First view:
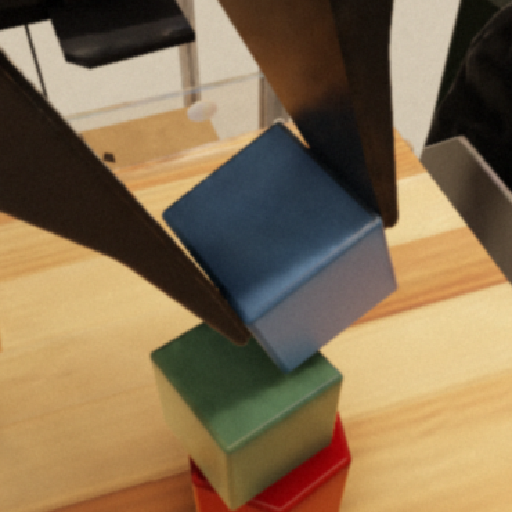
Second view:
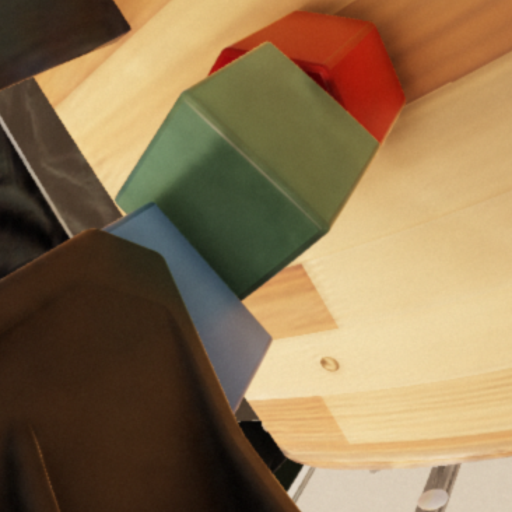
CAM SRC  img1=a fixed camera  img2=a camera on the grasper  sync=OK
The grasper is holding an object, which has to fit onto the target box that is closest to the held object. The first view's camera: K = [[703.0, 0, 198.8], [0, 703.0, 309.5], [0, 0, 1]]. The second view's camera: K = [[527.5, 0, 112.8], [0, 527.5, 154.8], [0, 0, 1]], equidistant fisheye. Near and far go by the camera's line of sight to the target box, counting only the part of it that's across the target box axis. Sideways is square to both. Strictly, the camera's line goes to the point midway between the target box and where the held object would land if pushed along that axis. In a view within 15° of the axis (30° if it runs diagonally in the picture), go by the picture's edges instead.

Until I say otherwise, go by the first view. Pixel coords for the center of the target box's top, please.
(244, 363)
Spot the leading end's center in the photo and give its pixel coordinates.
(298, 281)
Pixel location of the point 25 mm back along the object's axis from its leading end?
(266, 222)
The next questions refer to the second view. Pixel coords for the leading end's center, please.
(158, 313)
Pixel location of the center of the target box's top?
(206, 215)
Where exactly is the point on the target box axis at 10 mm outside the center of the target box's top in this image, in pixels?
(169, 250)
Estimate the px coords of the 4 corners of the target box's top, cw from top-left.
(180, 88), (331, 232), (224, 316), (109, 201)
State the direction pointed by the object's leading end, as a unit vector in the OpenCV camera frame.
[0.49, -0.17, 0.86]
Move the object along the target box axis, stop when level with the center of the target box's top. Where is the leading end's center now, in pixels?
(180, 291)
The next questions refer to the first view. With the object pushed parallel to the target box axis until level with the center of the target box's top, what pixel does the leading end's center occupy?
(297, 301)
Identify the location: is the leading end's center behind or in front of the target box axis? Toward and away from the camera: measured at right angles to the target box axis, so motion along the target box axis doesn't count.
Behind
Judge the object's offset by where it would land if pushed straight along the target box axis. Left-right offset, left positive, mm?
-10.6 mm
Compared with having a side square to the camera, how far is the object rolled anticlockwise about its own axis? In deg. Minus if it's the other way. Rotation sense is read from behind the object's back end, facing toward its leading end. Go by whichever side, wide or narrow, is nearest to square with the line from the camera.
12
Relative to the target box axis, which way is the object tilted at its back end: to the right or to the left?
Left
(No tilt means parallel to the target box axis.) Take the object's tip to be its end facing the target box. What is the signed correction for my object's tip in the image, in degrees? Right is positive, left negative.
-15°
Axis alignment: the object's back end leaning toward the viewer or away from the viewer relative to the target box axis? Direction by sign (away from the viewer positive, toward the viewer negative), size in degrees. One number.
-14
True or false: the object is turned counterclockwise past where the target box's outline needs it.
False
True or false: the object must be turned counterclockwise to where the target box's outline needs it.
True
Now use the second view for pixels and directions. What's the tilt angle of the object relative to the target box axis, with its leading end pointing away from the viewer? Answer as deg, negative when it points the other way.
21
